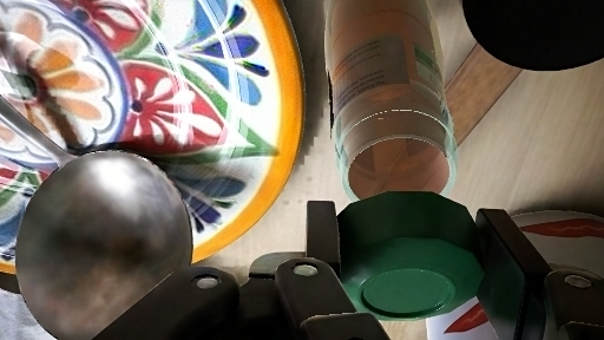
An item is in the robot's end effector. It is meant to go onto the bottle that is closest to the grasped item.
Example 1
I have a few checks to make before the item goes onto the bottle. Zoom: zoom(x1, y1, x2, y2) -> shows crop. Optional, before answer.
zoom(240, 60, 520, 340)
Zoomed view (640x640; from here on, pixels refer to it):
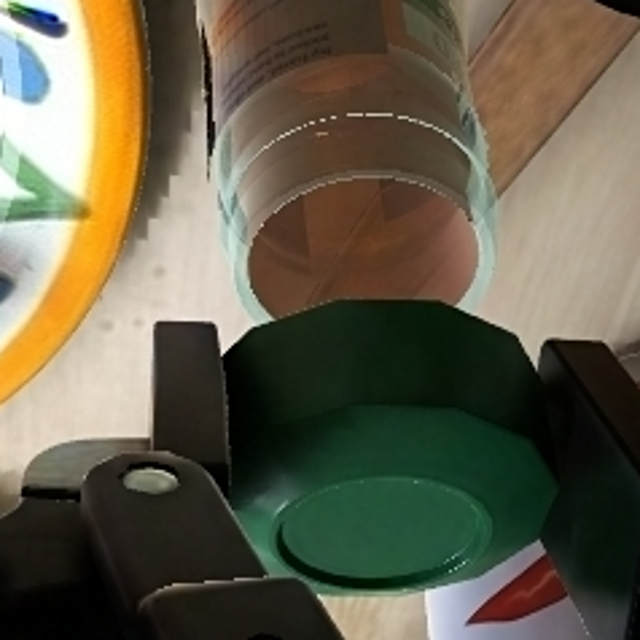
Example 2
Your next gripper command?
Swing the item's rear end 5° closer to the camera, pivoting on its leading end. Shift the item 1.8 mm right and 1.6 mm farther from the camera. Then push it straight on.
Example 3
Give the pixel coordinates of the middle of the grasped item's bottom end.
(365,407)
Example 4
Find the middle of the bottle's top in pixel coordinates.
(363,269)
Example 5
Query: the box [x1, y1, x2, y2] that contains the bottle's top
[231, 166, 497, 360]
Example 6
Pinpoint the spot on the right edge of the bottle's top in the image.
(498,254)
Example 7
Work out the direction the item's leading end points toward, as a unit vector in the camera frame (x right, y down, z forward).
[0.02, -0.74, 0.67]
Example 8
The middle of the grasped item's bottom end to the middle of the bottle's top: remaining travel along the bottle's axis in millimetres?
25.2 mm
